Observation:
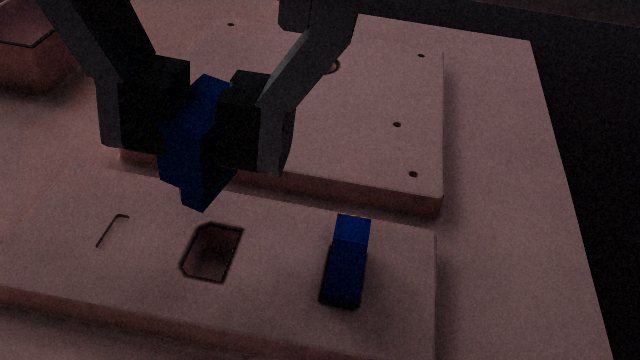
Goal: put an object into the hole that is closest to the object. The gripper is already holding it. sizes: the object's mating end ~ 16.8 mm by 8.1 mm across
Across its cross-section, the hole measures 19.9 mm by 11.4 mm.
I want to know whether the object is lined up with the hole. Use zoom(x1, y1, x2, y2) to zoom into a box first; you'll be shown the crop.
zoom(60, 20, 380, 340)
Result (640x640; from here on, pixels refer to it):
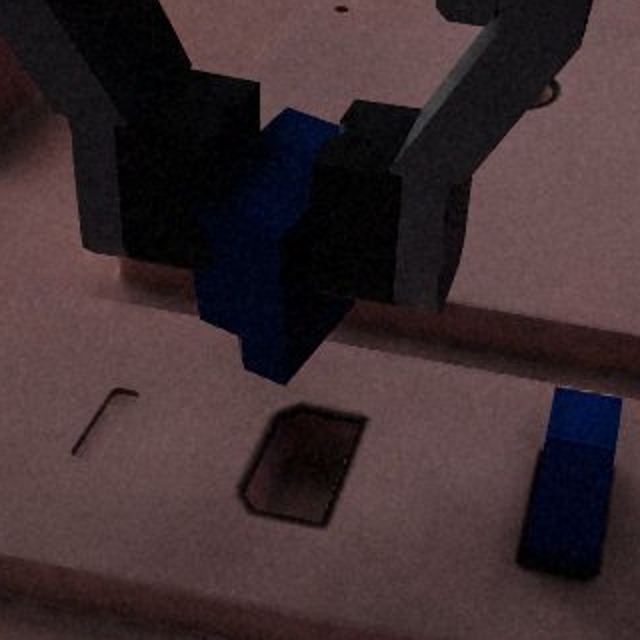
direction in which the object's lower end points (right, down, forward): [-0.10, 0.71, 0.70]
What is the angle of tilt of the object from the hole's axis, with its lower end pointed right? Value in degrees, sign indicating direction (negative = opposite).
1
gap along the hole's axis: 23 mm
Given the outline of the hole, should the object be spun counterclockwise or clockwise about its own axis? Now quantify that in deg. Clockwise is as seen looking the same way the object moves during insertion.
15° counterclockwise
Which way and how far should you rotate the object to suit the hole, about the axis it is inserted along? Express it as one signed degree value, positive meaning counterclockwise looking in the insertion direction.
+15°
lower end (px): [294, 332]
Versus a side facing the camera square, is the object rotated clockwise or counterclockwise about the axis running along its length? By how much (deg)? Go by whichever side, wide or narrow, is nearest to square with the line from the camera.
34° clockwise
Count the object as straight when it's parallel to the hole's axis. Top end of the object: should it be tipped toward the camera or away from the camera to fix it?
away
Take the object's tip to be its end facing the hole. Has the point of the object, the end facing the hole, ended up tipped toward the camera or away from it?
Away from it
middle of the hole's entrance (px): [301, 460]
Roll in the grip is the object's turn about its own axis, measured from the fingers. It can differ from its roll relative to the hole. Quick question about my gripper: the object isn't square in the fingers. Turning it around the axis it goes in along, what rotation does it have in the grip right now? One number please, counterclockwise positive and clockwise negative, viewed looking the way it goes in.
-15°
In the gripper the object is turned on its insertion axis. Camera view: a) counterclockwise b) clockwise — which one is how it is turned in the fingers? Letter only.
b
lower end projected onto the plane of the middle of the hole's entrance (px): [298, 459]
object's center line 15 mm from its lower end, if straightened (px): [291, 235]
